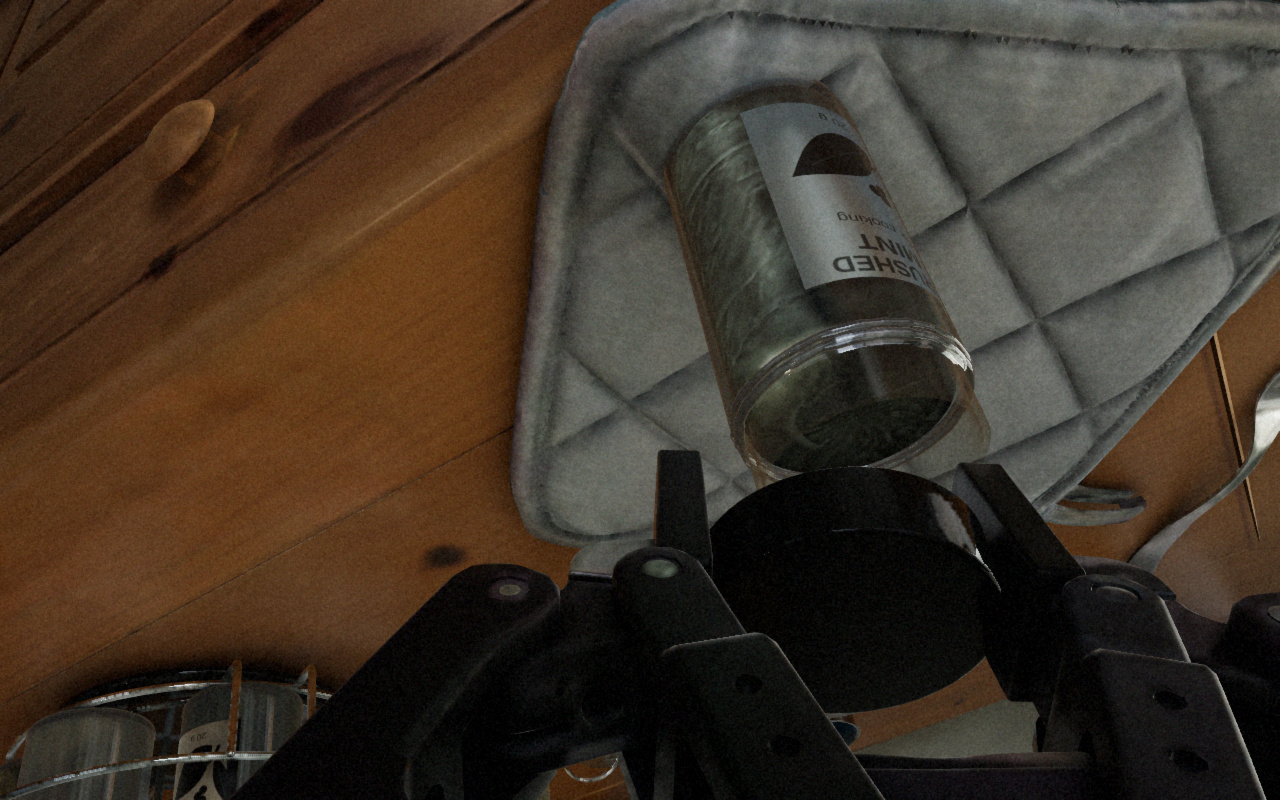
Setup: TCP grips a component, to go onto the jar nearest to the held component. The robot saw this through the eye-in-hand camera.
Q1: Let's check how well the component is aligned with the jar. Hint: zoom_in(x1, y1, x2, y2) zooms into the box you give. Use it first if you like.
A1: zoom_in(440, 150, 1090, 800)
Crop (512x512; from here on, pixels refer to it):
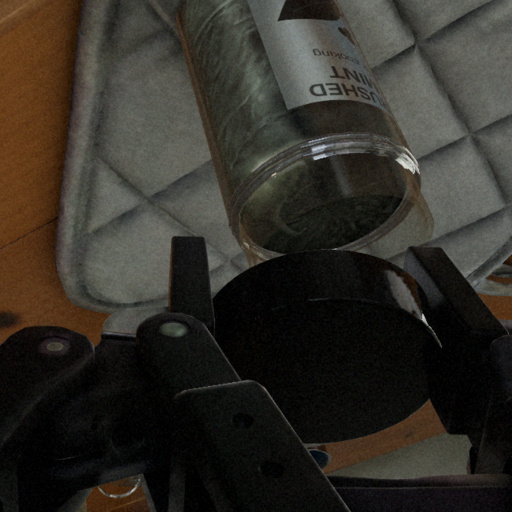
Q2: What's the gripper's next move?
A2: Tilt the component's rear end 6° right and 13° away from the camera, pivoting on its leading end. Shift the component 10.5 mm right and 4.0 mm away from the camera. Then guide it straight on.
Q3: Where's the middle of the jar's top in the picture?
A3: [341, 251]
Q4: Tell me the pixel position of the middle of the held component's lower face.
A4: [314, 328]
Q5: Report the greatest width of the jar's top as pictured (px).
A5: 191
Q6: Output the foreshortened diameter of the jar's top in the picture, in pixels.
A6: 98
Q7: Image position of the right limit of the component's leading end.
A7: [429, 303]
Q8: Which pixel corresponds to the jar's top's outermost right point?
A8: [434, 221]
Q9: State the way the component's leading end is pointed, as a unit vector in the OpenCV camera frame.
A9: [0.02, -0.65, 0.76]
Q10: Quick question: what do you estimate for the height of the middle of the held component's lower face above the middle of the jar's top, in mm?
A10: 17.5
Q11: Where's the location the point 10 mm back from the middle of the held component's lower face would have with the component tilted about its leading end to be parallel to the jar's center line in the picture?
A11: [328, 374]
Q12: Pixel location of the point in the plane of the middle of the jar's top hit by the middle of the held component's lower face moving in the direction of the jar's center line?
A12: [291, 257]
